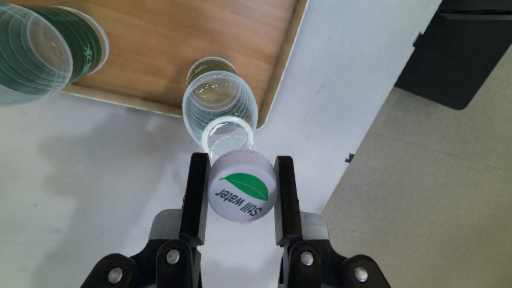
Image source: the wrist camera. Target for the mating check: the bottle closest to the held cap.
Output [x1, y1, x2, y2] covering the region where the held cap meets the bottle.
[180, 100, 300, 220]
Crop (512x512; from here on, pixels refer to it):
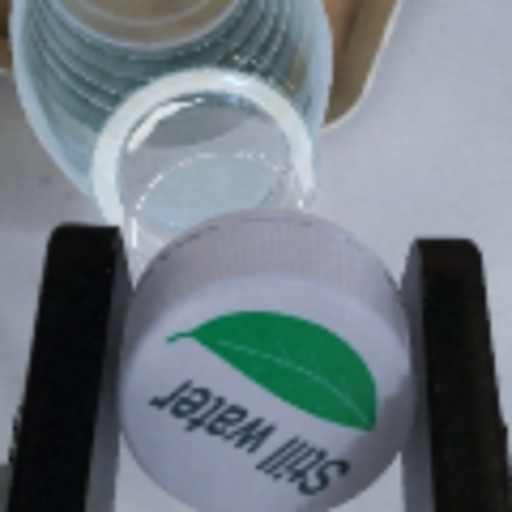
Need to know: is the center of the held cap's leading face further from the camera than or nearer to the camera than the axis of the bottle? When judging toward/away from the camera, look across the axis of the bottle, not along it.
further
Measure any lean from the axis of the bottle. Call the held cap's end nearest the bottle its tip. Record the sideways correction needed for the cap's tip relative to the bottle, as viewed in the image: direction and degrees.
Left, 8°
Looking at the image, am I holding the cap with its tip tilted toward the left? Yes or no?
No
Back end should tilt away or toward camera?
away
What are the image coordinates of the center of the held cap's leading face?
(266, 331)
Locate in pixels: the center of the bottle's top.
(219, 229)
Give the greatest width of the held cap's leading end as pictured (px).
277
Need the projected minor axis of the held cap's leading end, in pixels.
236
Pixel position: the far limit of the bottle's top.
(240, 304)
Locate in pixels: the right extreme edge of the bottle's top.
(309, 205)
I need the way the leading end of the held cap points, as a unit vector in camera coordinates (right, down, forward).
[-0.06, -0.40, 0.91]
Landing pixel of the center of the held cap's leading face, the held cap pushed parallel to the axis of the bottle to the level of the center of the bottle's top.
(239, 234)
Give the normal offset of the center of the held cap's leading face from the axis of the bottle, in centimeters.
0.29
